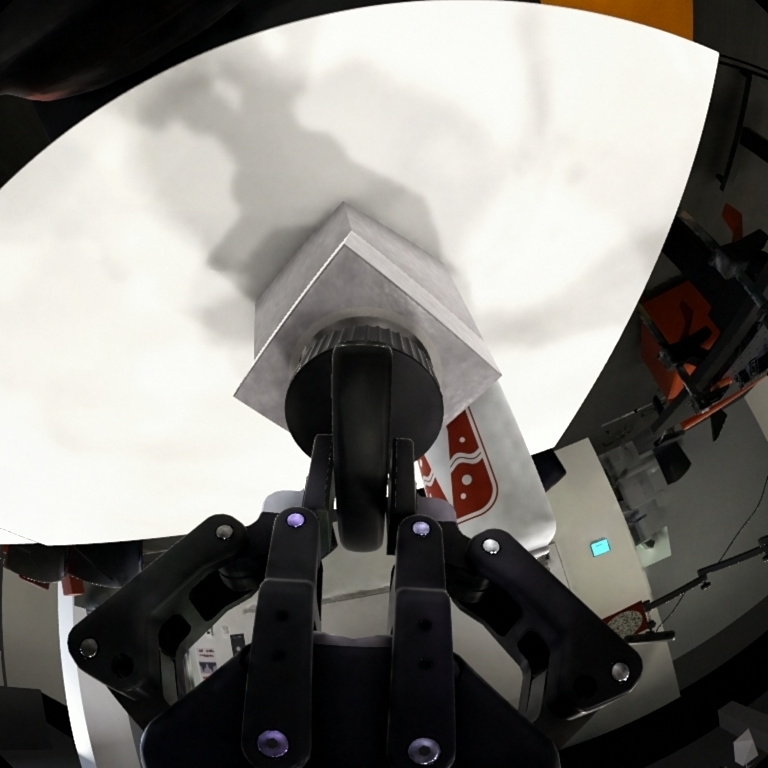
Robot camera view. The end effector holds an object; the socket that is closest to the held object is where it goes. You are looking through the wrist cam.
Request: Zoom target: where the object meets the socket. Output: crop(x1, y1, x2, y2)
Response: crop(170, 270, 520, 620)
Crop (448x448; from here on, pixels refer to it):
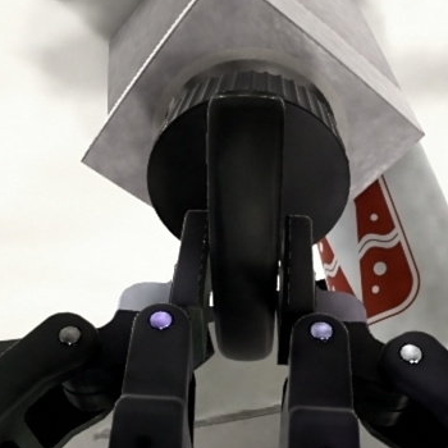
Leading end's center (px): [249, 156]
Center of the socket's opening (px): [249, 141]
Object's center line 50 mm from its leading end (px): [245, 245]
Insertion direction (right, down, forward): [0.00, -0.53, 0.85]
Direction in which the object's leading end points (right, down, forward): [-0.02, -0.48, 0.88]
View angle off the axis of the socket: 31°
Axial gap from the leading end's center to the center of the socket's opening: 18.9 mm
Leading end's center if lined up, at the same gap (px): [247, 167]
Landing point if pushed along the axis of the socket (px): [251, 130]
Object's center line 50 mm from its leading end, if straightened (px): [242, 251]

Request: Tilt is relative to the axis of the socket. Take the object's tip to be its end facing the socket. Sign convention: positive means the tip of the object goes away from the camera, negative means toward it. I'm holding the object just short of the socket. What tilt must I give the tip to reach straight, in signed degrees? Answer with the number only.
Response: -3

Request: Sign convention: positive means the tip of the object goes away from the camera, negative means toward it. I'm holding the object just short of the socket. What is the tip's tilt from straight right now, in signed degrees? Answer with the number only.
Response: 3

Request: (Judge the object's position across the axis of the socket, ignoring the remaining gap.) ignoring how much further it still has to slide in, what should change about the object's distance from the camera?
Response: make it farther

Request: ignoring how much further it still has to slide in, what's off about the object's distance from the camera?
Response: it's too close
